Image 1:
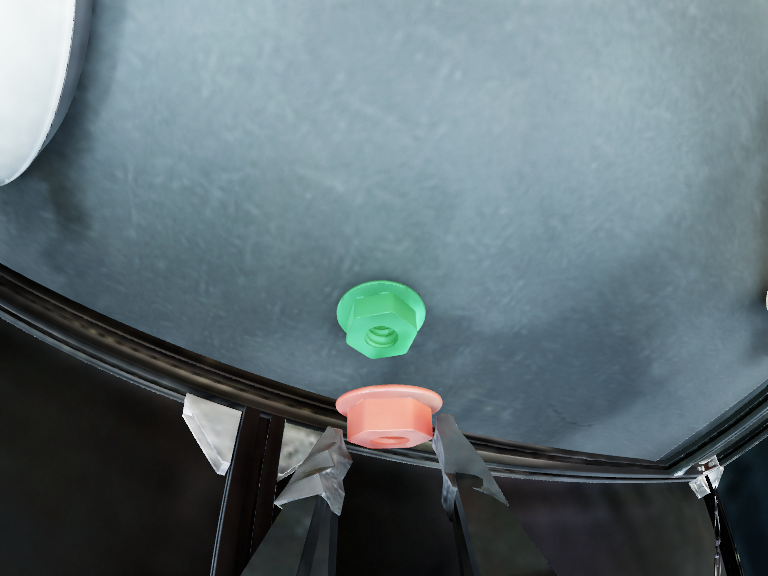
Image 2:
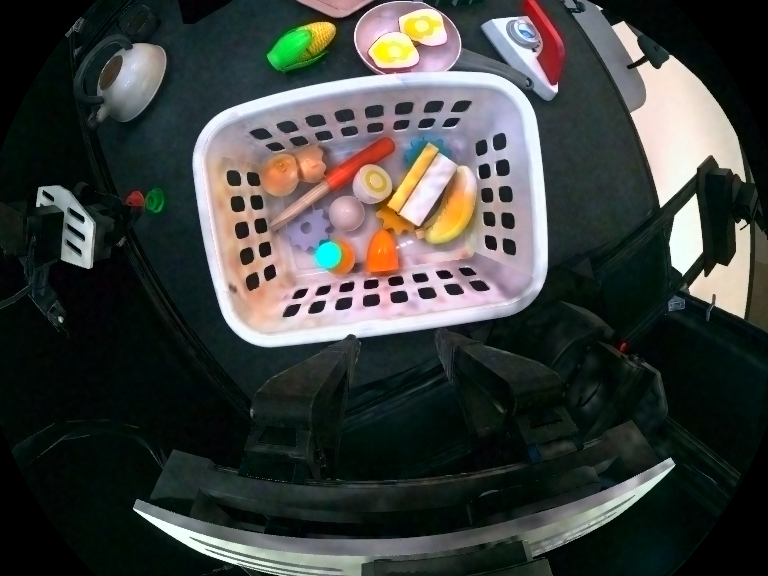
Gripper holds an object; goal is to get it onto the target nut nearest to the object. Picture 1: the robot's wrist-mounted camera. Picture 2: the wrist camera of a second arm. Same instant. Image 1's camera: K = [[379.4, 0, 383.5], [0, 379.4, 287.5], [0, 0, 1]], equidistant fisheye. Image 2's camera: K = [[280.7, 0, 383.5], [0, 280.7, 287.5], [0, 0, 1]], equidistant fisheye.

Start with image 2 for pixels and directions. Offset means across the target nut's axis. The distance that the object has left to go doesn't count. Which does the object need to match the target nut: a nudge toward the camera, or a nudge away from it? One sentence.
It needs a nudge away from the camera.
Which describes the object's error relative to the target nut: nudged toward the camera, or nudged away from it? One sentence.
It's nudged toward the camera.
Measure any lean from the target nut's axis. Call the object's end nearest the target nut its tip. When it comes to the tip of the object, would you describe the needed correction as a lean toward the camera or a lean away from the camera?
Away
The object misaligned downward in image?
Yes
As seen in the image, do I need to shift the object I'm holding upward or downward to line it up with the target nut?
upward
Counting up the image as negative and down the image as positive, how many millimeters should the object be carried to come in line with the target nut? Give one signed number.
-2.9 mm
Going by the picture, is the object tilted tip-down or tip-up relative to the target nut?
tip-up
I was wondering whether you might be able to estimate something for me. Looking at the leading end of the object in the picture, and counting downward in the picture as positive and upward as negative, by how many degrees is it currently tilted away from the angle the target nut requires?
-12°
